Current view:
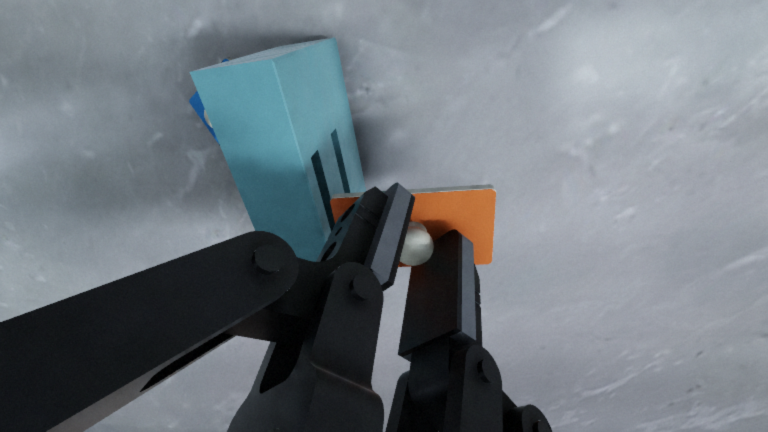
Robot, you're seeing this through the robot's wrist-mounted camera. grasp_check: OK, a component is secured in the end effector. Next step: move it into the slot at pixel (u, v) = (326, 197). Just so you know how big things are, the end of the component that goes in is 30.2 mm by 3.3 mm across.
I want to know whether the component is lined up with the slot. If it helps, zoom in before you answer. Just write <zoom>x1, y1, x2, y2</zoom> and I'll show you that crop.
<zoom>240, 110, 550, 420</zoom>
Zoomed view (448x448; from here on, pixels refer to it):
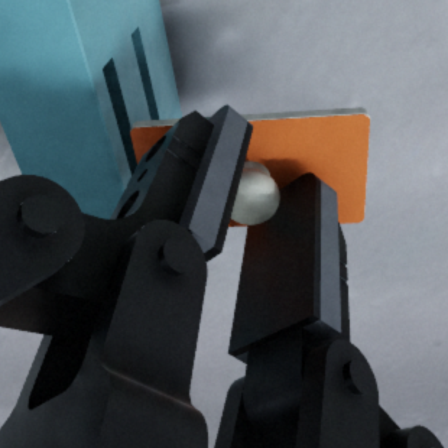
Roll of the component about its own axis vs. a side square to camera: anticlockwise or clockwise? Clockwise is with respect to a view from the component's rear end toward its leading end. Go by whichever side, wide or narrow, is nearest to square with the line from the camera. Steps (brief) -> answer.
Across its leading end, its midline runs from [129, 124] to [153, 225]
Square to the camera, that would run from [139, 117] to [144, 239]
So it's rolled about 34° anticlockwise
Final answer: anticlockwise
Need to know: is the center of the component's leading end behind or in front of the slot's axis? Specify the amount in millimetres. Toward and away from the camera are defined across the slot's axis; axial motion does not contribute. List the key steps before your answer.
Leading end at [142, 178], slot at [124, 126]
Gap along the axis ≈ 5.2 mm
Pushed straight in, it lands at [122, 178]
Its miss has a component of 5.1 px toward the viewer
Scale that way ≈ 1.49 px/mm
Offset = 5.1 / 1.49 = 3.4 mm
Final answer: in front, 3.4 mm
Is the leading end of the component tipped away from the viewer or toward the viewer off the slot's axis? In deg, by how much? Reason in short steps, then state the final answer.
If it were straight, the component would be seen about 70° from end-on
It's seen about 74° from end-on
Its rear end leans 74 - 70 = 4° away from the viewer, so its leading end points toward the viewer
Final answer: toward, 4°
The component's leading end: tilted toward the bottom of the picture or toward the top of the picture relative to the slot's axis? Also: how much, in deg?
0°
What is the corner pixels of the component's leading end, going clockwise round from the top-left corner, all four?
[131, 121], [154, 221], [151, 229], [128, 128]
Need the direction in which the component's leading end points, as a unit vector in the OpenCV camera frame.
[-0.99, 0.05, 0.14]
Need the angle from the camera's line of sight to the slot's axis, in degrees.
69°
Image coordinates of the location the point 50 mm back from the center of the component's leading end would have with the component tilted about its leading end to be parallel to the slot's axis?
[353, 170]
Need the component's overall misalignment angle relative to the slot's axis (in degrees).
4°
